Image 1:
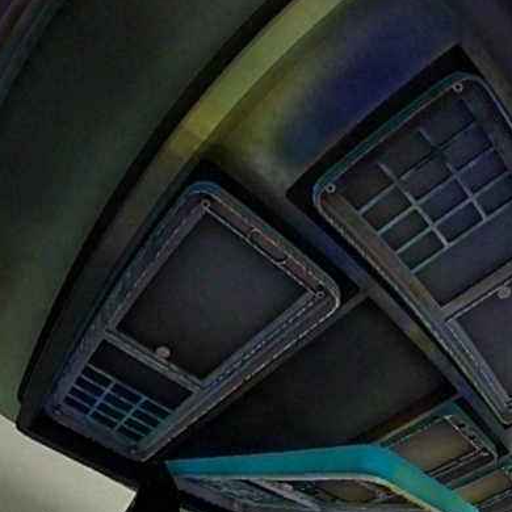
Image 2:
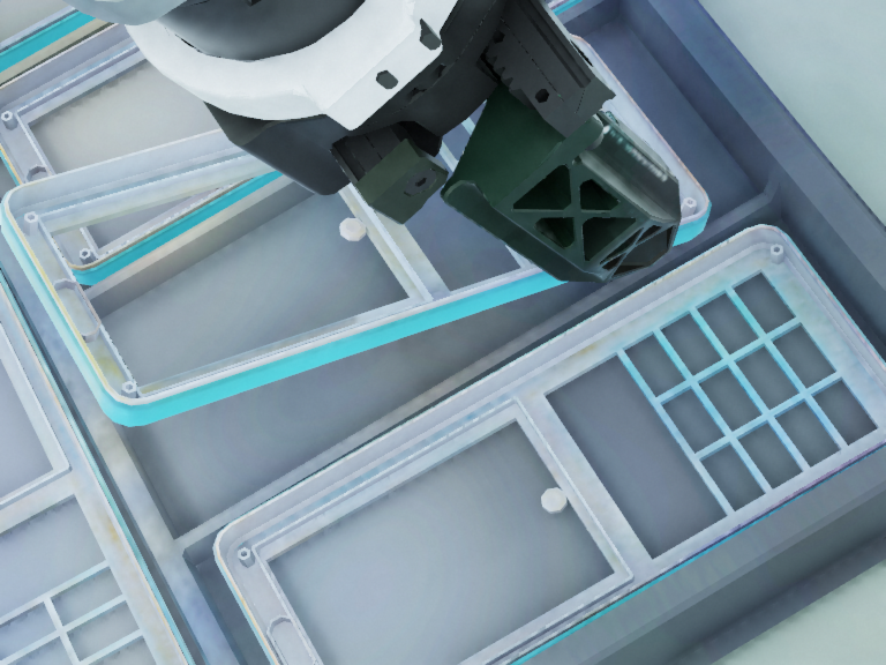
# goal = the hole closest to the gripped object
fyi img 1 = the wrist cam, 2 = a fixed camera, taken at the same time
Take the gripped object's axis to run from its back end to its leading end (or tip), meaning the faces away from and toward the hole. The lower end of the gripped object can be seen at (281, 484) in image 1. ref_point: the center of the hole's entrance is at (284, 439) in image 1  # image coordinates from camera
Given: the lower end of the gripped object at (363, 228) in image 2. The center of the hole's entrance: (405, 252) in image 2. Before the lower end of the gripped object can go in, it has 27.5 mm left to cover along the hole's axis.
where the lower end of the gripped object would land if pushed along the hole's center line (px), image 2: (389, 297)
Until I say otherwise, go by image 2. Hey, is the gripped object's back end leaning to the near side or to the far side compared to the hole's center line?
far side
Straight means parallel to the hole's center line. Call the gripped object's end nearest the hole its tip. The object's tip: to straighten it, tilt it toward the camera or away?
Away, by 5°.
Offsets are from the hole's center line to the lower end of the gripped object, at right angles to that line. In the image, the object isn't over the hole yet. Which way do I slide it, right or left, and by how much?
Right, 6 mm
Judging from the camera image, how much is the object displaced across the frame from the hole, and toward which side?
6 mm toward the left
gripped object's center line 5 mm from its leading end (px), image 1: (277, 497)
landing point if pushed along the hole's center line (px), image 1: (284, 423)
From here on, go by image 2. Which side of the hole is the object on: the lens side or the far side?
the lens side
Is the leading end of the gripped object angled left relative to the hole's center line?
yes
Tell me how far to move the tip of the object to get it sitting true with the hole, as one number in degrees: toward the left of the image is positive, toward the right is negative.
-22°
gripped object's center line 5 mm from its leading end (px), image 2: (367, 211)
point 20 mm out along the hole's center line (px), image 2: (387, 202)
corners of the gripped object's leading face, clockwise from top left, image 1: (153, 459), (379, 438), (485, 511), (245, 500)
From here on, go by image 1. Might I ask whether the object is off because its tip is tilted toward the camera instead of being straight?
Yes
